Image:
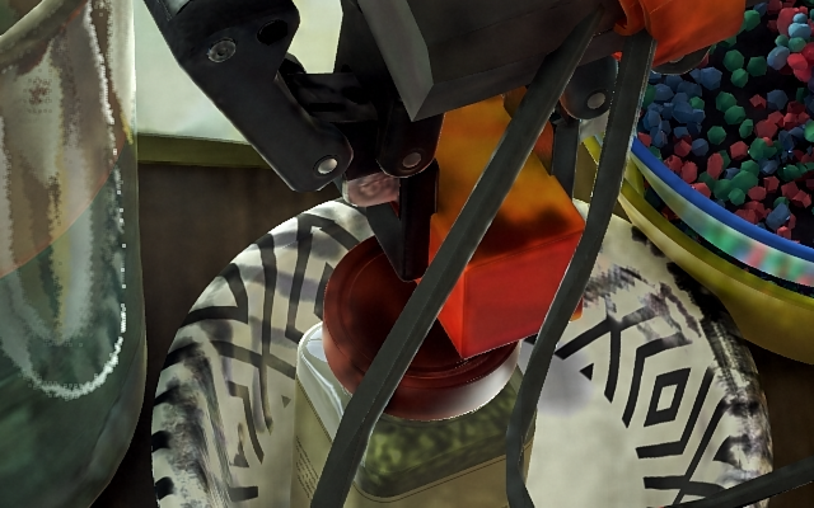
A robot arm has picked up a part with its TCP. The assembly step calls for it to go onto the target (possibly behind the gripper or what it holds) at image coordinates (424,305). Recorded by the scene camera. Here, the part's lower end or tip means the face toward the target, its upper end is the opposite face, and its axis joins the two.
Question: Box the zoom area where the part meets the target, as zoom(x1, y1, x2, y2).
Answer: zoom(290, 0, 720, 430)
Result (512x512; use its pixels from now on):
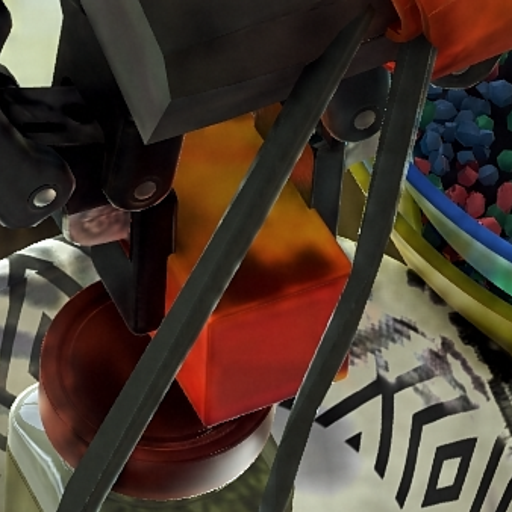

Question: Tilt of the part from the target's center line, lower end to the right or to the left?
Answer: Right

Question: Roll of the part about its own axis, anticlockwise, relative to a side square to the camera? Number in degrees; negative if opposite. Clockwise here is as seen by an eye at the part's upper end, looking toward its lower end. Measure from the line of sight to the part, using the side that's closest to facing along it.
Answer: 27

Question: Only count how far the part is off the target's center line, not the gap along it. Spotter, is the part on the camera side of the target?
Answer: No

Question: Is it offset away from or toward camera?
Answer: Away

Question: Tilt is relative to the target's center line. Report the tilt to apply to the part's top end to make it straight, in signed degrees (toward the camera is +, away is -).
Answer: +4°

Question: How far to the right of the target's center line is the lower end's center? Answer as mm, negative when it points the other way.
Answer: 7

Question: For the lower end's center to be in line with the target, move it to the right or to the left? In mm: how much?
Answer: 7 mm left
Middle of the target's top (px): (160, 362)
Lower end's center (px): (205, 289)
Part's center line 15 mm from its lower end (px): (208, 234)
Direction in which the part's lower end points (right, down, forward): [-0.01, 0.65, 0.76]
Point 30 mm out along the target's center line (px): (171, 265)
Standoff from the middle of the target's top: 8 mm
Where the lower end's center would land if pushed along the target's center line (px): (202, 315)
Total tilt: 5 degrees
